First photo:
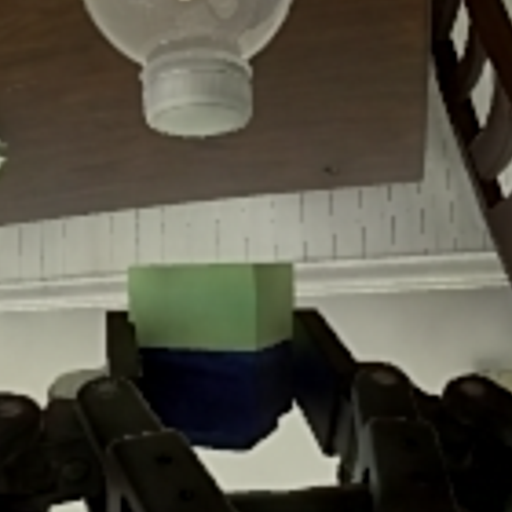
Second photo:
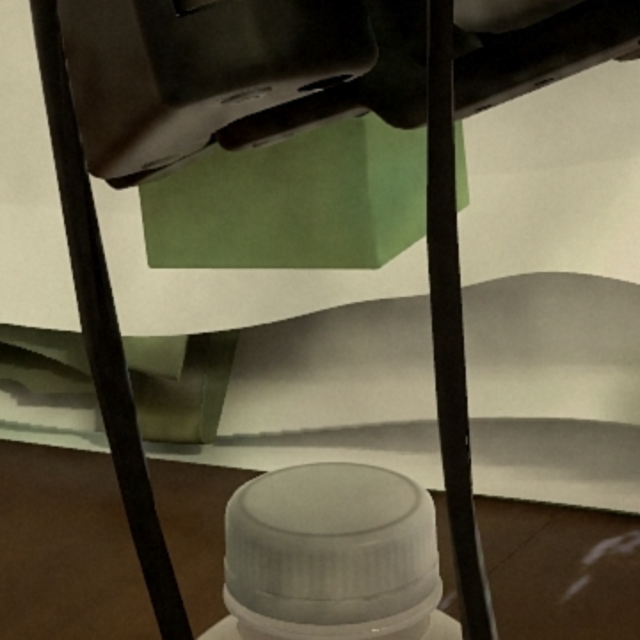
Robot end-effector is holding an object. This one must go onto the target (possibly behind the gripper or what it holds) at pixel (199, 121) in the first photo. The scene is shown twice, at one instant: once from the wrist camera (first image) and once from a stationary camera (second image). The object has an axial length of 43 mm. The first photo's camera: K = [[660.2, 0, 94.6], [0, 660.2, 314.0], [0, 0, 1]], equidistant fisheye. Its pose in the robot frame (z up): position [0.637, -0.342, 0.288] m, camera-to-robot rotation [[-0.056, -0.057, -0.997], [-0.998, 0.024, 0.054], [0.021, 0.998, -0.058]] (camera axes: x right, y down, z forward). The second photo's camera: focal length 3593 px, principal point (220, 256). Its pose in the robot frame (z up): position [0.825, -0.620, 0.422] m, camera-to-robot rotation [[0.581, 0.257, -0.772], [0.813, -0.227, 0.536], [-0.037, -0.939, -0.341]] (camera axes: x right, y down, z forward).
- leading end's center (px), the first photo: (214, 263)
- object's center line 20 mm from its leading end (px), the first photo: (216, 344)
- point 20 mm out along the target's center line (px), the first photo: (203, 195)
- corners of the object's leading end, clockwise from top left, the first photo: (126, 265), (254, 262), (294, 262), (184, 264)
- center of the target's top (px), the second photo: (329, 498)
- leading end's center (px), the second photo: (311, 236)
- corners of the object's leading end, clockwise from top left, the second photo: (146, 269), (249, 205), (471, 205), (379, 270)
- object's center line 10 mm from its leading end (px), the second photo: (303, 160)
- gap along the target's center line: 37.4 mm
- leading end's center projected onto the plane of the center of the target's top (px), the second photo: (319, 503)
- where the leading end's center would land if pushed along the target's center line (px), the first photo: (207, 120)
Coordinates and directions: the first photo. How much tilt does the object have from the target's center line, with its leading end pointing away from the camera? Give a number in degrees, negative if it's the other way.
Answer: -7
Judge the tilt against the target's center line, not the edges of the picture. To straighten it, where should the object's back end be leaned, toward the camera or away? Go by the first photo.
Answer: It should be leaned toward the camera.
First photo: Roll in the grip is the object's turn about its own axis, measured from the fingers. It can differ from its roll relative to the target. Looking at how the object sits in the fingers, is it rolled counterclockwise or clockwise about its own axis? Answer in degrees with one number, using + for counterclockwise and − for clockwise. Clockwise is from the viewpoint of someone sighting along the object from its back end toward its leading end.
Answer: +33
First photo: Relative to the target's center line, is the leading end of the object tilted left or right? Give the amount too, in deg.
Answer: 1 deg right
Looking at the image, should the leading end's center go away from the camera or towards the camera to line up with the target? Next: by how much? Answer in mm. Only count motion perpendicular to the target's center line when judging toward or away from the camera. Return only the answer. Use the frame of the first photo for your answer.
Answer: 0.3 mm away
